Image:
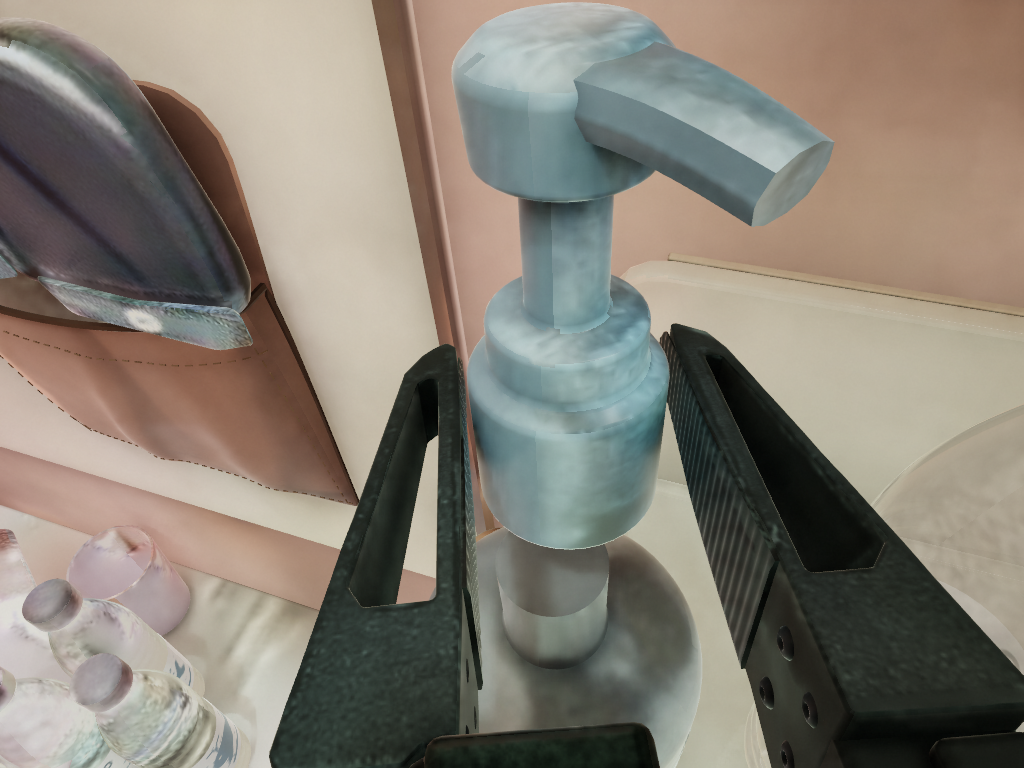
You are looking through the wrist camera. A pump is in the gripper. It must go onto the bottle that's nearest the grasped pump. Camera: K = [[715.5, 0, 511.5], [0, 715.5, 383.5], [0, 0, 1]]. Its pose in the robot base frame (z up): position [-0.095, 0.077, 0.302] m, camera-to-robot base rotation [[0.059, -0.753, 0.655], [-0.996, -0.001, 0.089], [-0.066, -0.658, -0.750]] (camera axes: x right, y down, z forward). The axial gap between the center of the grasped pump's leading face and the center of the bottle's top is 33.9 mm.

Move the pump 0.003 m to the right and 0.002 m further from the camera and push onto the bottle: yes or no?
No. That move goes the wrong way. Tilt the pump's tail end 6.3° nearer to the camera, pivoting on its lower end. Shift the pump 0.003 m to the left and 0.002 m further from the camera. Then push it straight on.
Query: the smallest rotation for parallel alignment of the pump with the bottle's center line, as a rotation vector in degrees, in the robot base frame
[0, -6, 0]
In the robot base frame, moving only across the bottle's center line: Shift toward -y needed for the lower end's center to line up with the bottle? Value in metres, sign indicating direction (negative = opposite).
-0.004
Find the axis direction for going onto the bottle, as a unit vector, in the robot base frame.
[0.00, 0.00, -1.00]
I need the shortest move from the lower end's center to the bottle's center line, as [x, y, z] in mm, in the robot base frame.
[1.8, 3.5, 0.0]
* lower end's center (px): [567, 478]
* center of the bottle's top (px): [552, 562]
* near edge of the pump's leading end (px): [571, 552]
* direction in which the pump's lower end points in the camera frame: [0.06, 0.74, 0.67]
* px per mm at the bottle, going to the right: 4.8
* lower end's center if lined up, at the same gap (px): [547, 469]
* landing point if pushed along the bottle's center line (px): [569, 570]
